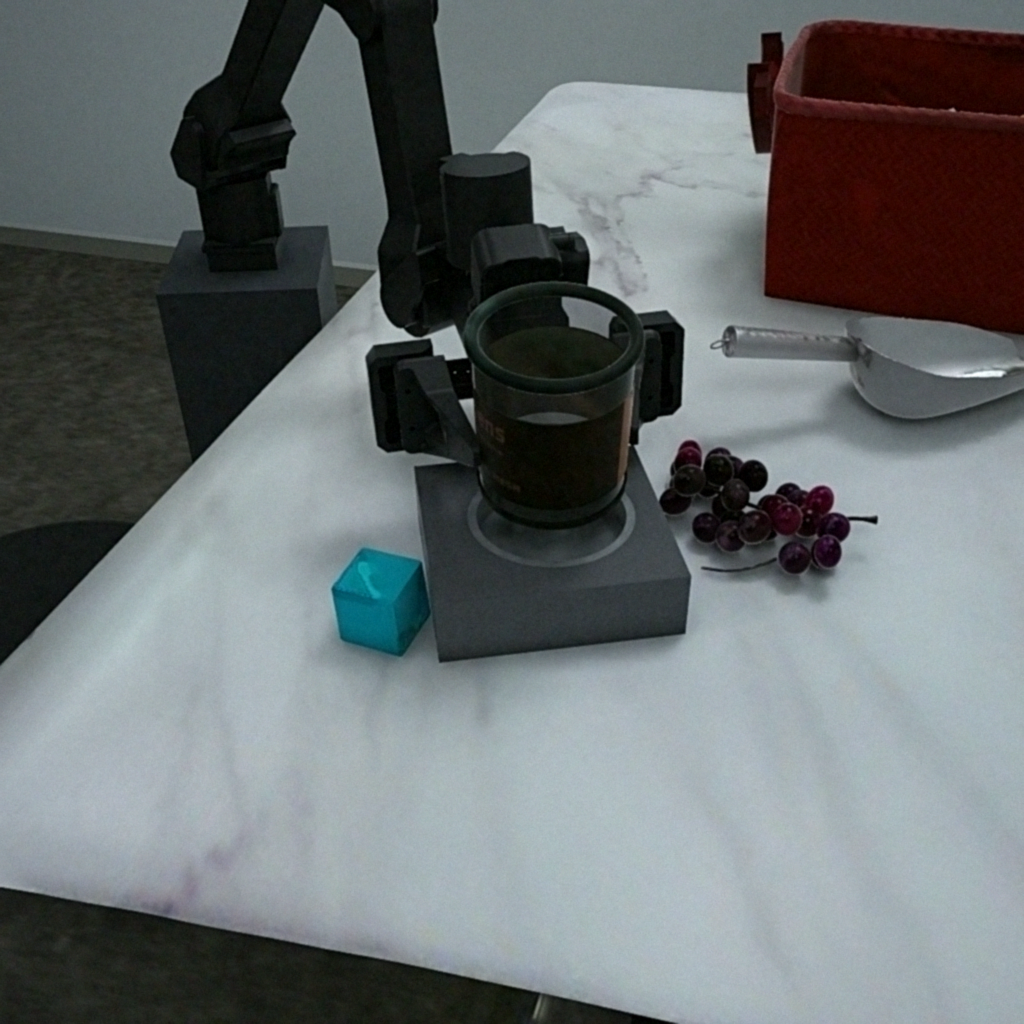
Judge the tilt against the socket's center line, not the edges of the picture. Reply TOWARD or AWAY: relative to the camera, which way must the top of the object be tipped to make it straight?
AWAY
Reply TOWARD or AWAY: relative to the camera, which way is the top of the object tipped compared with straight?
TOWARD
